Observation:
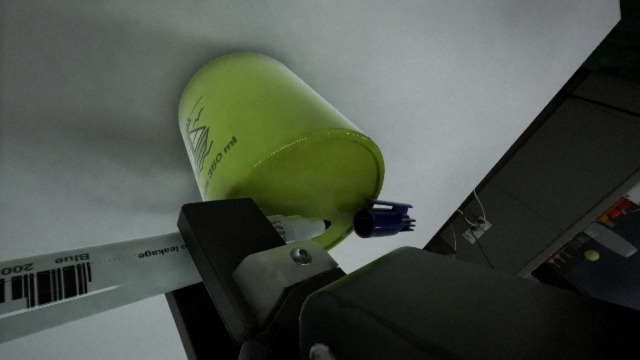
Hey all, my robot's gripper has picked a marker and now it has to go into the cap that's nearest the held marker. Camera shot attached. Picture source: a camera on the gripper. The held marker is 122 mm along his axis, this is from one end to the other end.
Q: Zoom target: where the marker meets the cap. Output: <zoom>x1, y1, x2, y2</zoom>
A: <zoom>280, 180, 400, 300</zoom>
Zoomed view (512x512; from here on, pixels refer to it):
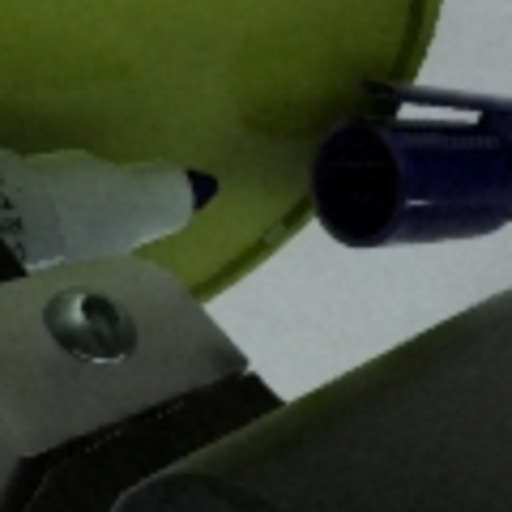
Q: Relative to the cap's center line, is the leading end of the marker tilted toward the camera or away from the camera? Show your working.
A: If it were straight, the marker would be seen about 47° from end-on
It's seen about 41° from end-on
Its rear end leans 47 - 41 = 6° toward the camera, so its leading end points away from the camera
Answer: Away
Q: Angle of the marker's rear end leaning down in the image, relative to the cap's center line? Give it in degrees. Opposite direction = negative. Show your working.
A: Leading end at (214, 184)
20 mm back along its center line: (75, 217)
If it were straight, that would be at (57, 188)
The difference has a component of 29.3 px down in the image
At about 10.91 px/mm, that's 29.3 / 10.91 = 2.7 mm
Its rear end leans asin(2.7 / 20) = 8° that way, so its leading end points up in the image
Answer: +8
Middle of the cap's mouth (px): (354, 182)
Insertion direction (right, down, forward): [0.76, 0.09, 0.64]
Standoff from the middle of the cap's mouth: 23.0 mm
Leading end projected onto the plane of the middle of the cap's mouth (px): (357, 181)
